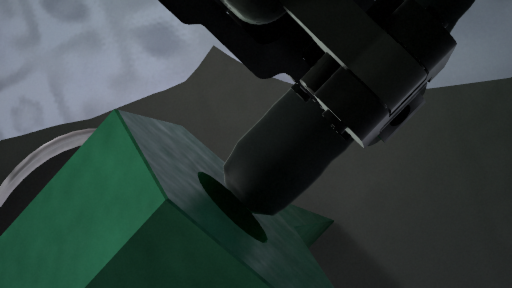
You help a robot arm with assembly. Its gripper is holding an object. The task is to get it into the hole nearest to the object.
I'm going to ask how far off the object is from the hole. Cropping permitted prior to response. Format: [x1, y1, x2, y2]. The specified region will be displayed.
[140, 98, 330, 288]
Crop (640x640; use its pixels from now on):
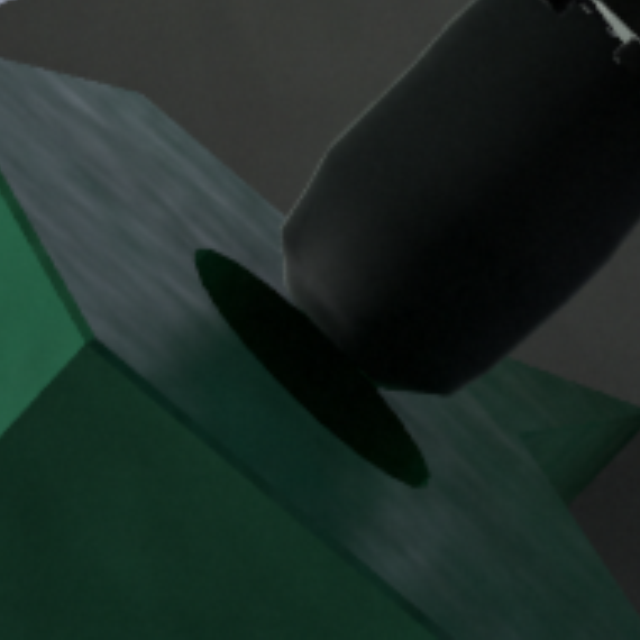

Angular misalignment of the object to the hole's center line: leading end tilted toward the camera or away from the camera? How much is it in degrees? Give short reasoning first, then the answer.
Leading end at (333, 337)
20 mm back along its center line: (518, 152)
If it were straight, that would be at (510, 148)
The difference has a component of 5.4 px away from the camera
At about 2.33 px/mm, that's 5.4 / 2.33 = 2.3 mm
Its rear end leans asin(2.3 / 20) = 7° that way, so its leading end points toward the camera
Answer: toward, 7°

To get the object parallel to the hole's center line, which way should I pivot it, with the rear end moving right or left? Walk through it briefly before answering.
Leading end at (333, 337)
20 mm back along its center line: (518, 152)
If it were straight, that would be at (510, 148)
The difference has a component of 8.6 px right
At about 13.23 px/mm, that's 8.6 / 13.23 = 0.7 mm
Its rear end leans asin(0.7 / 20) = 2° that way, so its leading end points left
Answer: left

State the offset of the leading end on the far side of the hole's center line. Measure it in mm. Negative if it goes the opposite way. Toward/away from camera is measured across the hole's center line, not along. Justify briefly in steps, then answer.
Leading end at (333, 337), hole at (311, 366)
Gap along the axis ≈ 1.3 mm
Pushed straight in, it lands at (322, 350)
Its miss has a component of 19.1 px away from the camera
Scale that way ≈ 3.11 px/mm
Offset = 19.1 / 3.11 = 6.1 mm
Answer: 6.1

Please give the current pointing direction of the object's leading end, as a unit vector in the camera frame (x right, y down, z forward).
[-0.70, 0.71, 0.08]

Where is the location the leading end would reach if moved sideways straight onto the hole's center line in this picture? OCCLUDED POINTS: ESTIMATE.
(323, 353)

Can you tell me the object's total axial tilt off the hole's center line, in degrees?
7°
